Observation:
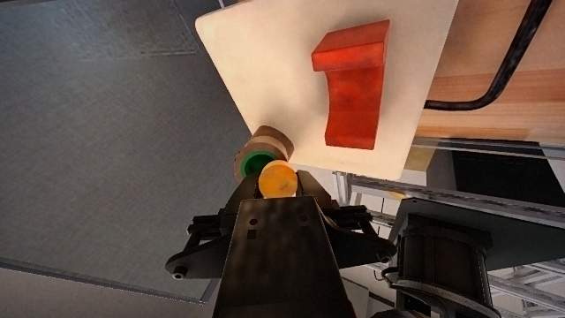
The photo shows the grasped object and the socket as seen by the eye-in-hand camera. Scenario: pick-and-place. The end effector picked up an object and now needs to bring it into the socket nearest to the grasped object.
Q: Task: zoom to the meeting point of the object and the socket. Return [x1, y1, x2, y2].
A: [230, 130, 330, 230]
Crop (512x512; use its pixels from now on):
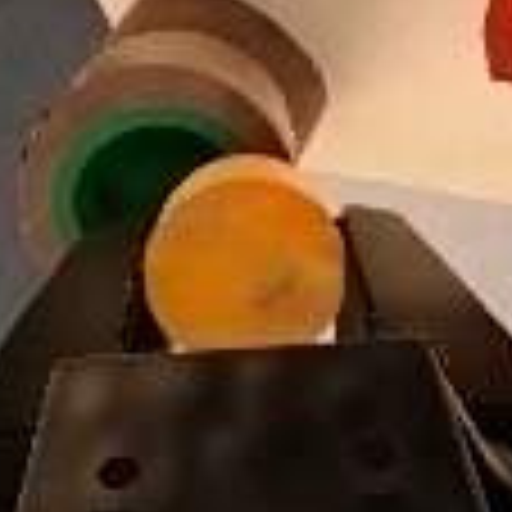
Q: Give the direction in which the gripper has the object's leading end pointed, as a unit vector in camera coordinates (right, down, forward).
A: [-0.03, -0.12, 0.99]
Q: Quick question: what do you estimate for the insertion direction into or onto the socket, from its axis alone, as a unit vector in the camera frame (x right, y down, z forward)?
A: [-0.01, -0.30, 0.95]
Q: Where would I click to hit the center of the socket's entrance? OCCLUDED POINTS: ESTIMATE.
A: (158, 203)
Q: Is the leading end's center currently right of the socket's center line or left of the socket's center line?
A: Right
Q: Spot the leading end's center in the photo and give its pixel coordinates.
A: (245, 234)
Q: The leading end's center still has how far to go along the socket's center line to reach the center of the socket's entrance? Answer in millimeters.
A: 5.3 mm
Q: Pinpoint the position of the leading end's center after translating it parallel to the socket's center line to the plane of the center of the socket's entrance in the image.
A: (245, 221)
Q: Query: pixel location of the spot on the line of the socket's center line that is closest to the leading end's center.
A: (155, 215)
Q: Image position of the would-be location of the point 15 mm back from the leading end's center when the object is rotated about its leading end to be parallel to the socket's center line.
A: (243, 274)
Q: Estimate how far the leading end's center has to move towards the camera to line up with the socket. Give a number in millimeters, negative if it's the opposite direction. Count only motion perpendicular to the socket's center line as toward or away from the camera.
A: 0.7
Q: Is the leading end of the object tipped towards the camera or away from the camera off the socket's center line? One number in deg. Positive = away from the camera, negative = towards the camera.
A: 10
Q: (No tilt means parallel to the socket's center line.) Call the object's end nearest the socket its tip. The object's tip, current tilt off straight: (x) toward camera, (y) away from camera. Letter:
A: y
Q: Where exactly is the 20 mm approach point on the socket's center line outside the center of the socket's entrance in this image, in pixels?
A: (143, 253)
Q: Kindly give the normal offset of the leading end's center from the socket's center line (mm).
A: 14.6
